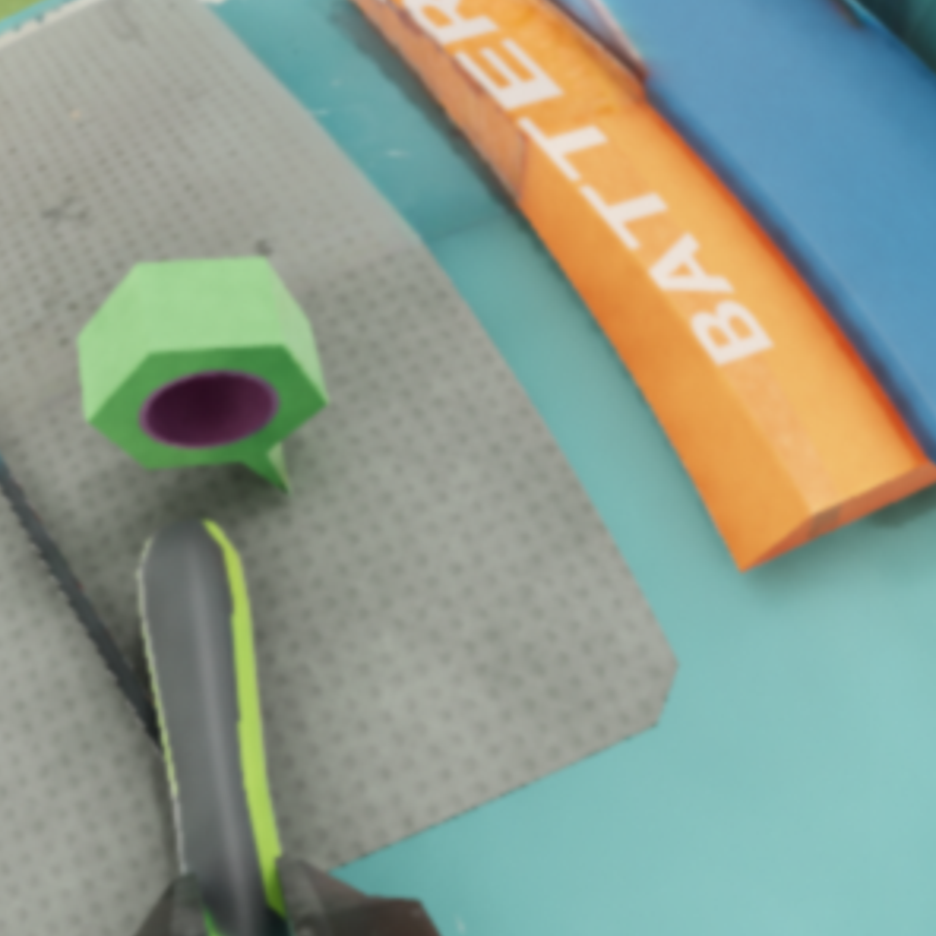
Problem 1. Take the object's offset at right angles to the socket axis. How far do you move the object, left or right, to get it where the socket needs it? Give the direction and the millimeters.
7.0 mm right
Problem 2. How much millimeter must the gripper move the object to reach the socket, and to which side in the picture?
7.0 mm to the right
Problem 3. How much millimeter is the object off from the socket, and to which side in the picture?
7.0 mm to the left
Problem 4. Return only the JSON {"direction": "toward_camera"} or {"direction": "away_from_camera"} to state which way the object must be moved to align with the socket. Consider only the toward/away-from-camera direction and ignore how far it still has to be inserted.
{"direction": "toward_camera"}
